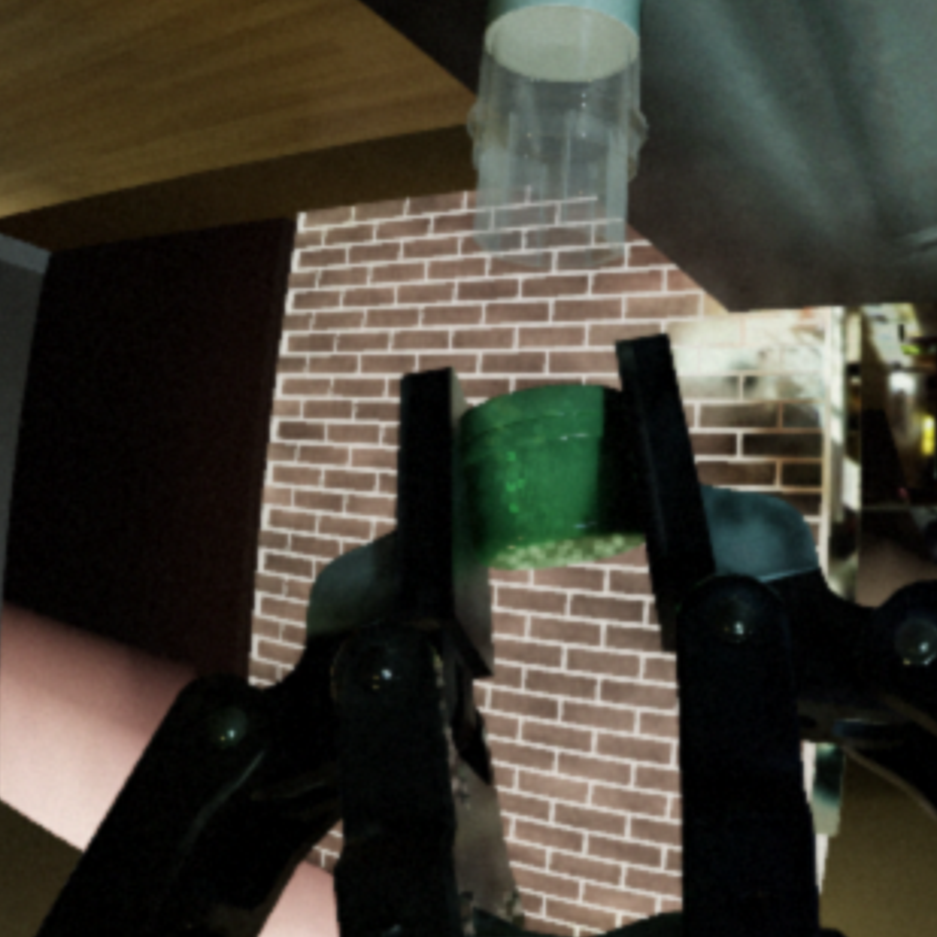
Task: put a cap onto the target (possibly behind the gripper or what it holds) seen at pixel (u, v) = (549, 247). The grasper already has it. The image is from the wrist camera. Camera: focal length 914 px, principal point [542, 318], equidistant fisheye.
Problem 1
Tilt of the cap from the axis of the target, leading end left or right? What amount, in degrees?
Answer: left, 11°

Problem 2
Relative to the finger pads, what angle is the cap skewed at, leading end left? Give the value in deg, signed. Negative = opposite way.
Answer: +1

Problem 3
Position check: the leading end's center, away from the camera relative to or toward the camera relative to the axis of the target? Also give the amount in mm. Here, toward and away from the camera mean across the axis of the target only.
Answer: away, 8.5 mm

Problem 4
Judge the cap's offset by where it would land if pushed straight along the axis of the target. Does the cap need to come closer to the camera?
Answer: Yes.

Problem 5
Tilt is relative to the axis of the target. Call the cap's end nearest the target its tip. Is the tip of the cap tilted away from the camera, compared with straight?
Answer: Yes

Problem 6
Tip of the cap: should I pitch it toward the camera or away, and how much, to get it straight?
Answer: Toward, 12°
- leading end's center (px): [543, 415]
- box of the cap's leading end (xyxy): [454, 382, 632, 443]
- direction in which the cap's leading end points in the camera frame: [-0.14, -0.90, 0.41]
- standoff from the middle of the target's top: 21.8 mm
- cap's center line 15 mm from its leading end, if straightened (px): [537, 522]
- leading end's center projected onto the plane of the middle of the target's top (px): [552, 265]
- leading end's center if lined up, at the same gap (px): [539, 407]
